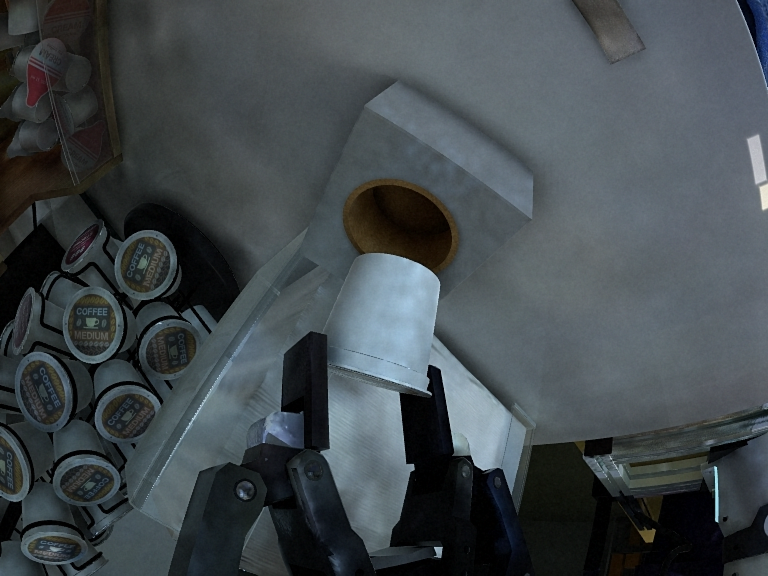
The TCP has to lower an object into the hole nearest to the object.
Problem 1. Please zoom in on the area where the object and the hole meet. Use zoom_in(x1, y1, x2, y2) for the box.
zoom_in(290, 120, 570, 400)
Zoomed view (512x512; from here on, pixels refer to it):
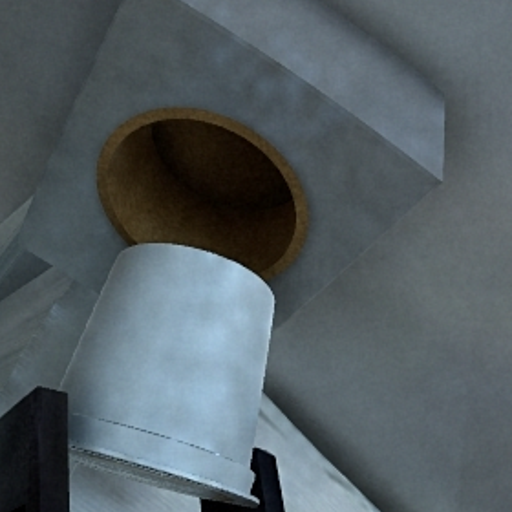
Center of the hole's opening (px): x=198, y=205
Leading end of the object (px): x=195, y=281
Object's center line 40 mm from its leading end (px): x=145, y=453
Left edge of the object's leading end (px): x=117, y=255
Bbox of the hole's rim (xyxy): [107, 118, 295, 279]
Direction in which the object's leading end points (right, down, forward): [0.27, -0.91, 0.32]
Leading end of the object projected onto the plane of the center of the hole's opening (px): x=205, y=259
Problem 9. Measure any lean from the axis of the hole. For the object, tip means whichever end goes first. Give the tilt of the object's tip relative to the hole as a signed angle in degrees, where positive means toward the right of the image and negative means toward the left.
-9°
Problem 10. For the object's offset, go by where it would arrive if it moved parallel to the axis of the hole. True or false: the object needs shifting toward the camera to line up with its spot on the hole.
True
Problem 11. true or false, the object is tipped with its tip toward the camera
true
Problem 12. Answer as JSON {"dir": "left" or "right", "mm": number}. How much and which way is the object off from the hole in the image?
{"dir": "right", "mm": 6.9}
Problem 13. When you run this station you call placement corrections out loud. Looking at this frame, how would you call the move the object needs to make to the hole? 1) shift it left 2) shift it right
1
